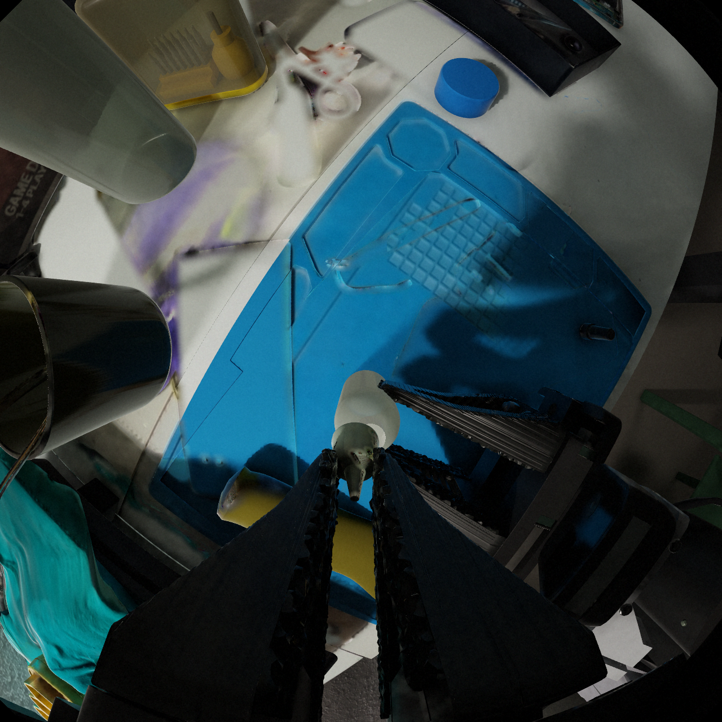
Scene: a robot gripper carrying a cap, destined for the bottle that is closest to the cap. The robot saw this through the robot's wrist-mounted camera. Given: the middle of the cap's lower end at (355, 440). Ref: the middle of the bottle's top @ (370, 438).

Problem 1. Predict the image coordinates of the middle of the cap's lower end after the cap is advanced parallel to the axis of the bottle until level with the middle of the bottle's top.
(355, 429)
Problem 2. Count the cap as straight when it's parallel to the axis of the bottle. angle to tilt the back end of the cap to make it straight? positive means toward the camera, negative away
+20°
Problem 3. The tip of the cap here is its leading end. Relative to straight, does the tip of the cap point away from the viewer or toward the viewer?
toward
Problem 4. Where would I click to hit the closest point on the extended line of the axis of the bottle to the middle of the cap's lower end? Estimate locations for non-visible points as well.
(371, 450)
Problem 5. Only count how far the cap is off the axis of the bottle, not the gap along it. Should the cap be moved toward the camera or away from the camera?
away from the camera
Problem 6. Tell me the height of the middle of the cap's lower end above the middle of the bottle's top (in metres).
0.0109
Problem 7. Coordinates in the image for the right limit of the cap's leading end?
(379, 440)
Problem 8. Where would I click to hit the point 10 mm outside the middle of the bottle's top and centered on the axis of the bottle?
(371, 449)
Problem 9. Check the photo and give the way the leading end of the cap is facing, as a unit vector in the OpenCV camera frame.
[0.00, -0.45, 0.89]
